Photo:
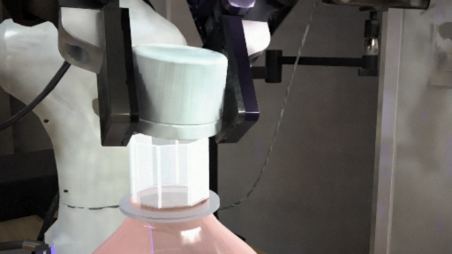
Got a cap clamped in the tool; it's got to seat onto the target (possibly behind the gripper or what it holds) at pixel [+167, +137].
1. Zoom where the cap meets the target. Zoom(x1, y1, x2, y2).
zoom(80, 10, 250, 180)
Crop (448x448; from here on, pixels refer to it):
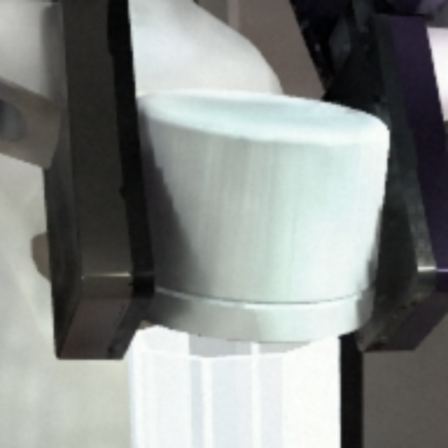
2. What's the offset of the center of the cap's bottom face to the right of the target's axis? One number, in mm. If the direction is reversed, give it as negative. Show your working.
Lower end at [242, 299], target at [231, 335]
Gap along the axis ≈ 4.8 mm
Pushed straight on, it lands at [243, 339]
Its miss has a component of 12.2 px right
Scale that way ≈ 8.22 px/mm
Offset = 12.2 / 8.22 = 1.5 mm
Answer: +1.5
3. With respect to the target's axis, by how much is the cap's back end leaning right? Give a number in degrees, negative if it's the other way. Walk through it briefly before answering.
Lower end at [242, 299]
20 mm back along its center line: [257, 137]
If it were straight, that would be at [239, 133]
The difference has a component of 17.7 px right
At about 8.58 px/mm, that's 17.7 / 8.58 = 2.1 mm
Its back end leans asin(2.1 / 20) = 6° that way, so its lower end points left
Answer: +6
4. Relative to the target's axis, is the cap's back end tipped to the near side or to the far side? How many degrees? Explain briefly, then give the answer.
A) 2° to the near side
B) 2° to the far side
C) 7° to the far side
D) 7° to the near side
If it were straight, the cap would be seen about 80° from end-on
It's seen about 73° from end-on
Its back end leans 80 - 73 = 7° to the near side, so its lower end points to the far side
Answer: D
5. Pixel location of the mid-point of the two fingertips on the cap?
[268, 332]
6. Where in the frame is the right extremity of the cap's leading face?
[373, 310]
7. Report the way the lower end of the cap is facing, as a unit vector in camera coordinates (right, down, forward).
[-0.12, 0.95, 0.29]
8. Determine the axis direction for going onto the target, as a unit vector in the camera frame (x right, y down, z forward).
[0.00, 0.98, 0.17]
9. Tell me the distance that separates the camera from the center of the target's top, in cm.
15.4 cm
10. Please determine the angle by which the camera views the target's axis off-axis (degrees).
79
